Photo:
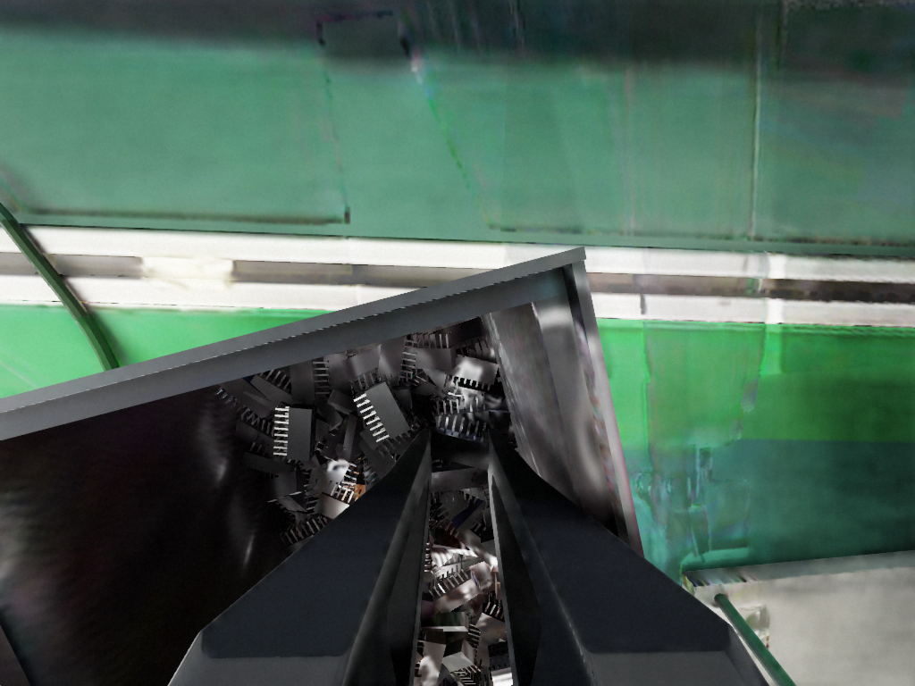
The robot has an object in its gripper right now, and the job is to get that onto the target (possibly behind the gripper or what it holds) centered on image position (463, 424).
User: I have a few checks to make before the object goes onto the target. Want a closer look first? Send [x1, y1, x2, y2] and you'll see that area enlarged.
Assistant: [390, 360, 490, 460]
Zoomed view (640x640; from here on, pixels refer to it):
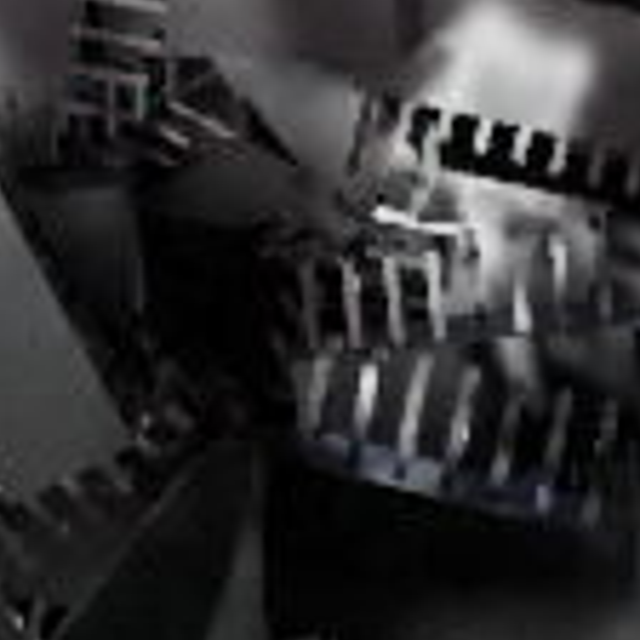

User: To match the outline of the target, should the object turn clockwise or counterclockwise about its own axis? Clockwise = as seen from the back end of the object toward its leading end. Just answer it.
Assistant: Counterclockwise

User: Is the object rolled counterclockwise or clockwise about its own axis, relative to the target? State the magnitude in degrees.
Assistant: 18 degrees clockwise

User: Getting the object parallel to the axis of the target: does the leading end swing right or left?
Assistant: Left

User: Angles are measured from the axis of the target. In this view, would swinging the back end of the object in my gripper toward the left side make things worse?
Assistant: Yes

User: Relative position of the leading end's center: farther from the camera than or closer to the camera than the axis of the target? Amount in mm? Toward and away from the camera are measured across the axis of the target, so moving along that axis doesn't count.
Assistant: 0.2 mm closer

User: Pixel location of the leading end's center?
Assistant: (471, 496)

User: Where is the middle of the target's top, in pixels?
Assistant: (469, 410)

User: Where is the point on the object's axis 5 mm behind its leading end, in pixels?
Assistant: (461, 531)

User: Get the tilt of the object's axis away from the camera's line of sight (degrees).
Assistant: 22

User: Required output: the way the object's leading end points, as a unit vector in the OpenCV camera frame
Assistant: [0.13, -0.08, 0.99]

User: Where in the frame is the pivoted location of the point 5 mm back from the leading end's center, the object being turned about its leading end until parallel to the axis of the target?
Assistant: (475, 536)

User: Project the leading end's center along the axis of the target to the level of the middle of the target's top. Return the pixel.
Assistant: (461, 408)
